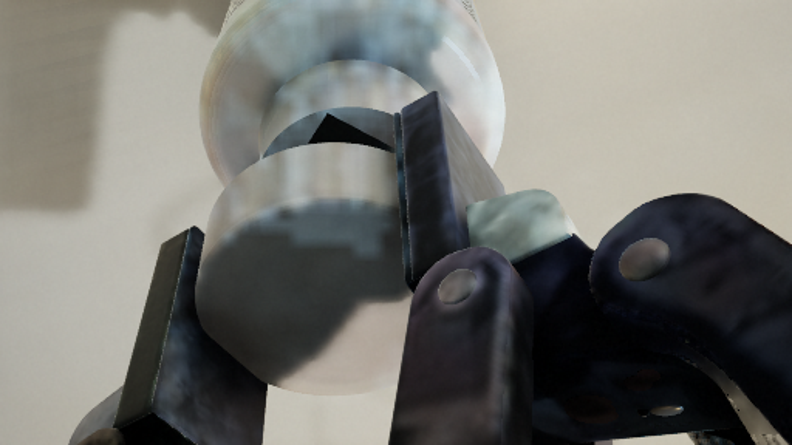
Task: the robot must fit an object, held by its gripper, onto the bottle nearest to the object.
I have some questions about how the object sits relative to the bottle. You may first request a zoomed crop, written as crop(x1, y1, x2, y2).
crop(70, 15, 500, 445)
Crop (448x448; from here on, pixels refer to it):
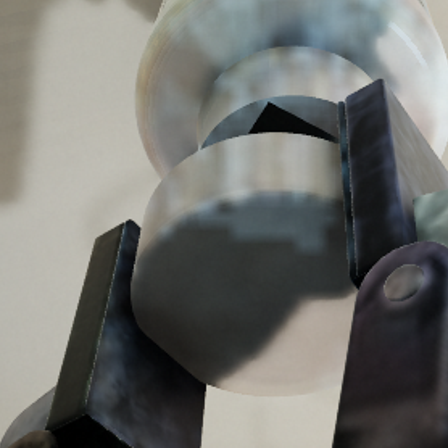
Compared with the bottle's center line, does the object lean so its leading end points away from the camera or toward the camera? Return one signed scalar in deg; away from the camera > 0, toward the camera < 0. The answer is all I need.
-5
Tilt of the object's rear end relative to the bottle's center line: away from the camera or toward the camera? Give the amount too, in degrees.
5 degrees away
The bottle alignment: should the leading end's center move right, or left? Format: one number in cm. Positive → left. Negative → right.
-0.23
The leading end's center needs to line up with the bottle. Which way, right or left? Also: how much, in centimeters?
0.23 cm right
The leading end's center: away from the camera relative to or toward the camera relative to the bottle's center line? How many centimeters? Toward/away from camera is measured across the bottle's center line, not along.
0.37 cm away
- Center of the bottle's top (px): [294, 185]
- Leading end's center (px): [277, 243]
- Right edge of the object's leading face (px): [409, 245]
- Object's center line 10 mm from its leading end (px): [277, 291]
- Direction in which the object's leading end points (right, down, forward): [-0.05, -0.63, 0.77]
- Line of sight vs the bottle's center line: 32 degrees
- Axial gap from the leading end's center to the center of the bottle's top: 1.02 cm
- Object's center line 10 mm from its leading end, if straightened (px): [275, 286]
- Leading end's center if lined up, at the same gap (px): [293, 223]
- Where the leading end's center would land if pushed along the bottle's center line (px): [278, 205]
